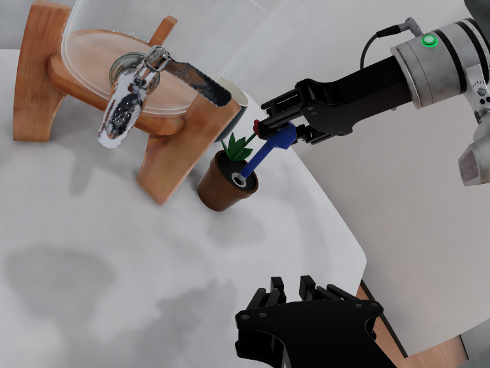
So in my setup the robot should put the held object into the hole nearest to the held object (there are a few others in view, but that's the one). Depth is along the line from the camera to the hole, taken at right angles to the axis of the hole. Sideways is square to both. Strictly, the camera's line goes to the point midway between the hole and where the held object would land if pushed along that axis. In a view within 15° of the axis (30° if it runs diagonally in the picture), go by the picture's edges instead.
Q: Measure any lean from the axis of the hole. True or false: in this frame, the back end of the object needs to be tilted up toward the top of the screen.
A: False
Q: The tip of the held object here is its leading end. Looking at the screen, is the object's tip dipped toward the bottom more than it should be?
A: Yes
